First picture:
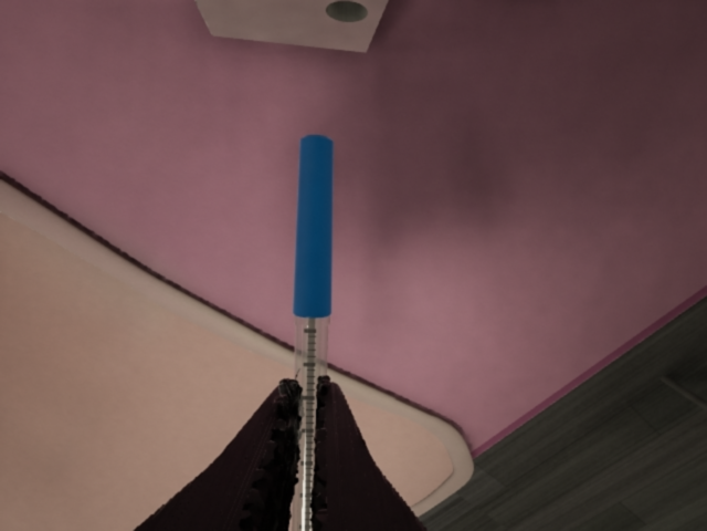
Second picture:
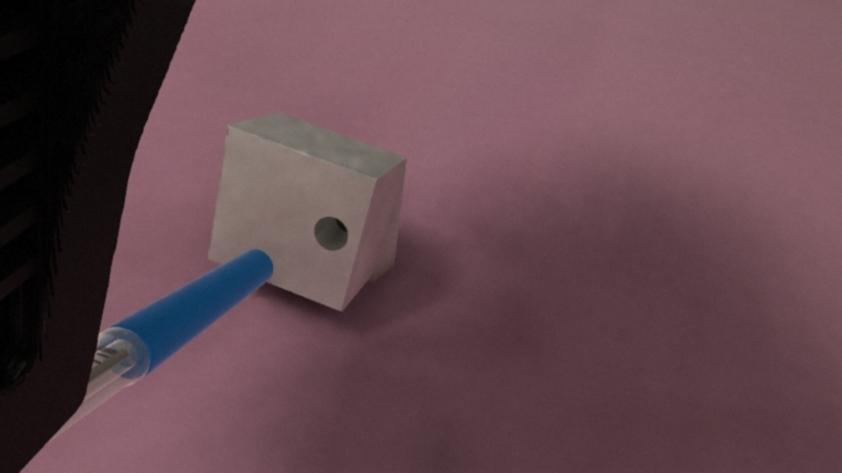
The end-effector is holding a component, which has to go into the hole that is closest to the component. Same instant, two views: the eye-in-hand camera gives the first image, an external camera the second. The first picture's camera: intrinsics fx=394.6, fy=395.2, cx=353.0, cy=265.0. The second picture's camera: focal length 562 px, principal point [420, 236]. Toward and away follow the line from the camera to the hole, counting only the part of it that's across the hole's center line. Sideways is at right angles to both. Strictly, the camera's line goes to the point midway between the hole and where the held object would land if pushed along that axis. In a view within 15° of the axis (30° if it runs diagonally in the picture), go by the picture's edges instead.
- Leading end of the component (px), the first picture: [316, 137]
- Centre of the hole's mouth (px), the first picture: [346, 12]
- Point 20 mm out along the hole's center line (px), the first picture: [342, 105]
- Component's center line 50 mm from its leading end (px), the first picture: [311, 351]
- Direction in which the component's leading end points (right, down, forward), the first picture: [0.03, -1.00, -0.07]
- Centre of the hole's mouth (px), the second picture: [331, 233]
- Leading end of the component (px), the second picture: [258, 265]
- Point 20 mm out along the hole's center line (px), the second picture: [297, 261]
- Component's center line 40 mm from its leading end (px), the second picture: [129, 350]
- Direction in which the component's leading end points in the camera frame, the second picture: [0.21, -0.27, 0.94]
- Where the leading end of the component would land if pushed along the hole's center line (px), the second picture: [311, 226]
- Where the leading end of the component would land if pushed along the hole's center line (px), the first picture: [321, 8]
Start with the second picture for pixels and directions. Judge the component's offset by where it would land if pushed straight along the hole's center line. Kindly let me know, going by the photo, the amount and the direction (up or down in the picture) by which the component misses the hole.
Up, 4.7 mm
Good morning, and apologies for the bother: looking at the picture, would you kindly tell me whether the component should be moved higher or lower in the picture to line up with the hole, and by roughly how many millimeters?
Lower, by 4.7 mm
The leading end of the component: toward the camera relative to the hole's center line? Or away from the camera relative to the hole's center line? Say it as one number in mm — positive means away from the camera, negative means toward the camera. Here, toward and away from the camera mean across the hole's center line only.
3.1
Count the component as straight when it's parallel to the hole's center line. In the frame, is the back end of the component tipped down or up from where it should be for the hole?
up
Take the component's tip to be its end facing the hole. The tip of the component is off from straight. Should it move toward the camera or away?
toward
